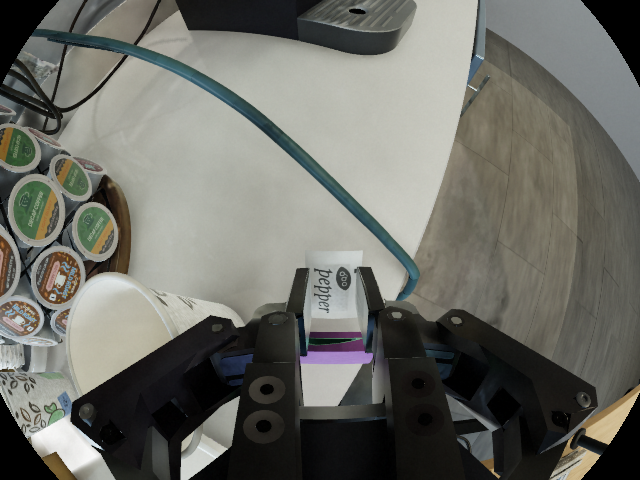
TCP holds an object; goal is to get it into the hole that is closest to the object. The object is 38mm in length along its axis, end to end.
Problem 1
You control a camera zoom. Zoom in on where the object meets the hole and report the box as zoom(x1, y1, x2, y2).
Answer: zoom(270, 230, 430, 390)
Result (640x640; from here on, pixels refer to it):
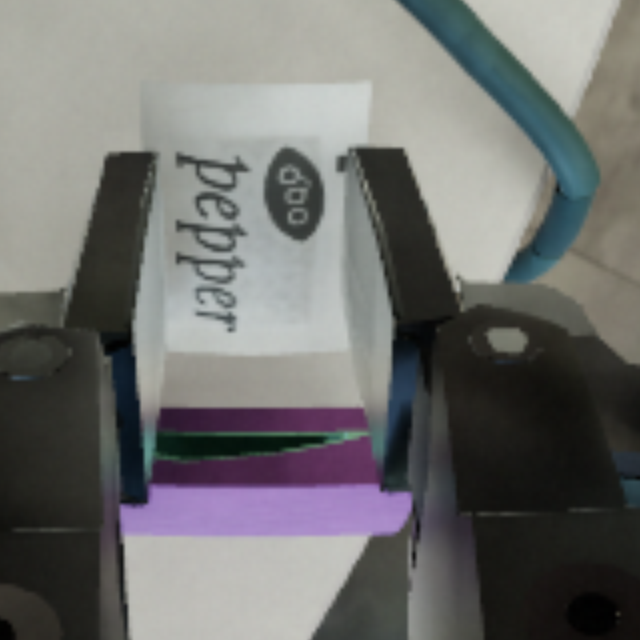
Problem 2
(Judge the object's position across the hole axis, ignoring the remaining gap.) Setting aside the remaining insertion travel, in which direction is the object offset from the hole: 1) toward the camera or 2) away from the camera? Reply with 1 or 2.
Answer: 2
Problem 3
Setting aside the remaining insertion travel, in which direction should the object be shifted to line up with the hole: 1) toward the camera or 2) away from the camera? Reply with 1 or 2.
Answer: 1
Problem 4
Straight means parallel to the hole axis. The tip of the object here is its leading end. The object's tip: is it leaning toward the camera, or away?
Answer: toward
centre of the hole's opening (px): (241, 447)
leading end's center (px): (249, 352)
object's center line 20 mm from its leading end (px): (252, 221)
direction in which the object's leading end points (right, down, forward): [0.00, 0.95, 0.32]
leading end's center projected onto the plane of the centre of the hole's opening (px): (248, 365)
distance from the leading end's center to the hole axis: 12 mm
